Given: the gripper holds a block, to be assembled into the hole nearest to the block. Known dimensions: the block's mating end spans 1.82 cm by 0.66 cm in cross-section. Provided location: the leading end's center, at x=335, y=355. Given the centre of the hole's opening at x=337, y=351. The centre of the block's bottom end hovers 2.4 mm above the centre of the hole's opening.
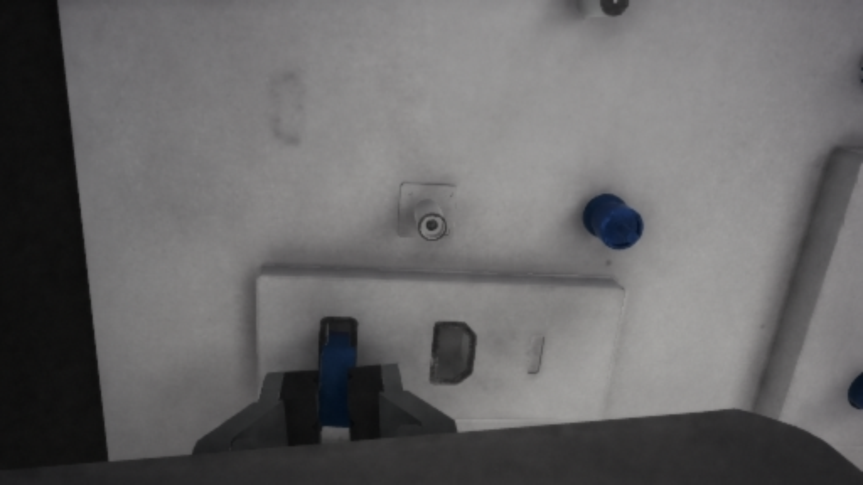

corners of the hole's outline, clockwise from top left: x=326, y=323, x=350, y=323, x=348, y=377, x=325, y=377
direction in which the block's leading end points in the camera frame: [-0.13, -0.42, 0.90]
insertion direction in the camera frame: [-0.11, -0.33, 0.94]
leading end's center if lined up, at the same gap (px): x=337, y=354
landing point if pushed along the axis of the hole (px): x=336, y=351
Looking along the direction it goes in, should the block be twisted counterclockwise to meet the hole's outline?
Yes.
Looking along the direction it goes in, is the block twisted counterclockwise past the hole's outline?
No.
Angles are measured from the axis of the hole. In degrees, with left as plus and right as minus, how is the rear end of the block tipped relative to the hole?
-2°
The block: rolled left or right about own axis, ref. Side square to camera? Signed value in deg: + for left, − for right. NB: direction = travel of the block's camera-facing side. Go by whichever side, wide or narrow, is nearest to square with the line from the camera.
-5
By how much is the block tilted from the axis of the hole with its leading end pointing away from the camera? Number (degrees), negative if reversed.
-5
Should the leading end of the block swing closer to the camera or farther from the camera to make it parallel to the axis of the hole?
farther
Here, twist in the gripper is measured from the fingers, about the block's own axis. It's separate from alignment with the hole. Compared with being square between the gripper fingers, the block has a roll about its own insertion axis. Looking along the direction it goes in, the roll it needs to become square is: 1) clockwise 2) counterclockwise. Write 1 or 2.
2
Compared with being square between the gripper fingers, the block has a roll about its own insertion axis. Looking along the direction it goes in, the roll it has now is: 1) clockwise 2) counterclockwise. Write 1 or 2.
1
